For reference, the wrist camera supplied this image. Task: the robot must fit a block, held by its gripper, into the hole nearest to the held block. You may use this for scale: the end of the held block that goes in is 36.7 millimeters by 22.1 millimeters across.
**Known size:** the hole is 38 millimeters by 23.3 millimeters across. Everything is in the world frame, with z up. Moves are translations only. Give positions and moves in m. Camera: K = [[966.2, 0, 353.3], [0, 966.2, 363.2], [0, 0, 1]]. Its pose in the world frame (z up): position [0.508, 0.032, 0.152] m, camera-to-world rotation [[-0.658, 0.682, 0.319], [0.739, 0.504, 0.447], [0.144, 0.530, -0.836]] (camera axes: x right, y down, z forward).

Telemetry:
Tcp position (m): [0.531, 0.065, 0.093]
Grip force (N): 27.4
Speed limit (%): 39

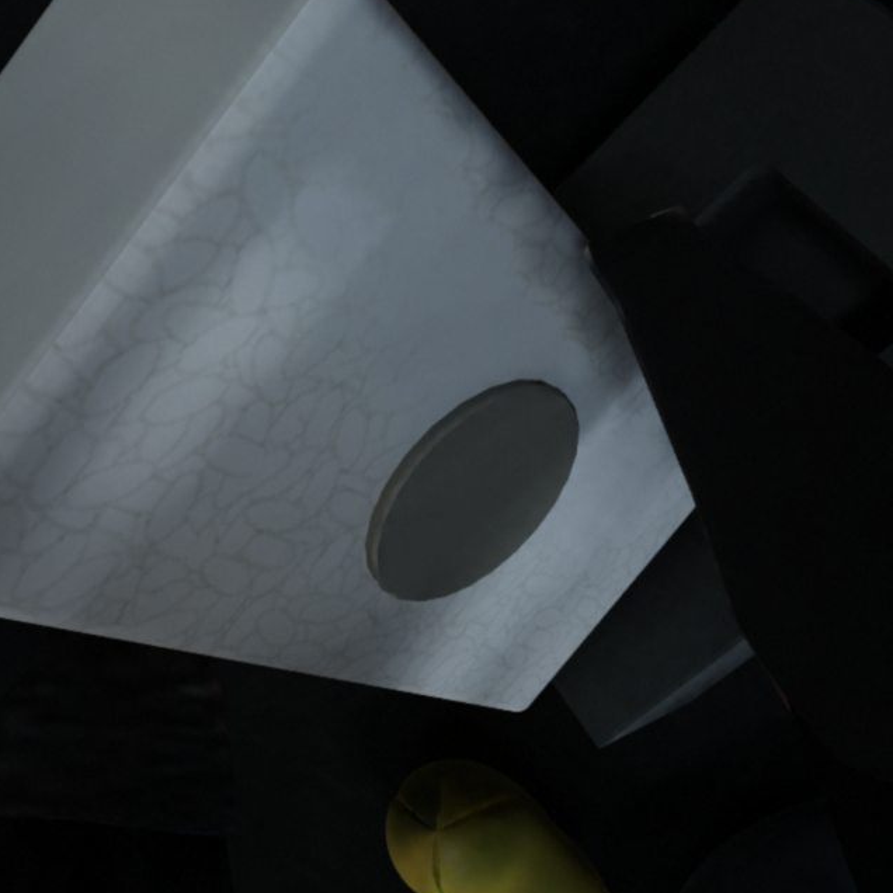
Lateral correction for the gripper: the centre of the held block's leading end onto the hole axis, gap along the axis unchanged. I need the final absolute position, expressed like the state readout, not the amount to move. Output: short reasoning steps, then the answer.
Now at [0.531, 0.065, 0.093]
Move by [-0.021, -0.002, -0.004]
x: 0.531 - 0.021 = 0.510
y: 0.065 - 0.002 = 0.063
z: 0.093 - 0.004 = 0.089
=> [0.510, 0.063, 0.089]
